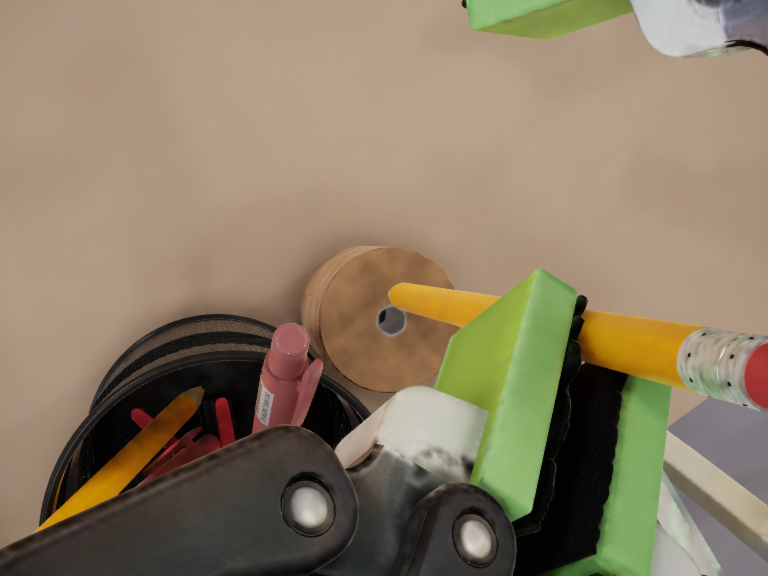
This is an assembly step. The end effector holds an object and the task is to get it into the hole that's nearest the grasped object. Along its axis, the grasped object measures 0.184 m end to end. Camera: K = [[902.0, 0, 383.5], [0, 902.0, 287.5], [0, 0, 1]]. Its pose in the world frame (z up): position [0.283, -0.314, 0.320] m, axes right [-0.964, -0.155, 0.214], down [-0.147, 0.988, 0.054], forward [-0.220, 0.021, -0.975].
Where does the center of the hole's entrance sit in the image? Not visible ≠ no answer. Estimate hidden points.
[391, 320]
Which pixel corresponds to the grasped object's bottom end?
[388, 293]
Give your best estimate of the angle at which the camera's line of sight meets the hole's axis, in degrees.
13.9°
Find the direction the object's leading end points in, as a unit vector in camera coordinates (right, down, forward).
[-0.20, -0.04, 0.98]
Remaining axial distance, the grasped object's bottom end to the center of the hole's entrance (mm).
Unclear from nearly end-on: probably 0 to 8 mm. A side view would settle it.
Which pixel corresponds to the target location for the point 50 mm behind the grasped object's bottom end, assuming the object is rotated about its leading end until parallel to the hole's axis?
[434, 306]
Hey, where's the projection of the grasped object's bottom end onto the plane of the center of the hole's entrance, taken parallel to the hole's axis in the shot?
[385, 292]
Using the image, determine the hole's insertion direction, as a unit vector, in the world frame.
[0.00, 0.00, -1.00]
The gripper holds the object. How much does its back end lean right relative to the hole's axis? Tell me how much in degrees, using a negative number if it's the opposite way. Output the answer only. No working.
-0.7
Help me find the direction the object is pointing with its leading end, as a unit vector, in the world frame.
[-0.01, 0.01, -1.00]
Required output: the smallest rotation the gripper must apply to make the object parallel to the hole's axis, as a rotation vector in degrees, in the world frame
[-1, -1, 0]
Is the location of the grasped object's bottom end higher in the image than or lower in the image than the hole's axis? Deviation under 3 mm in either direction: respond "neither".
higher
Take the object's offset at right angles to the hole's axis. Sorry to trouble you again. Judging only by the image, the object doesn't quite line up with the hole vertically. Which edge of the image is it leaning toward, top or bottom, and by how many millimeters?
Top, 8.3 mm
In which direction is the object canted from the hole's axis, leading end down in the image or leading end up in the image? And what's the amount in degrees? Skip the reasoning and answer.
down, 1.0°
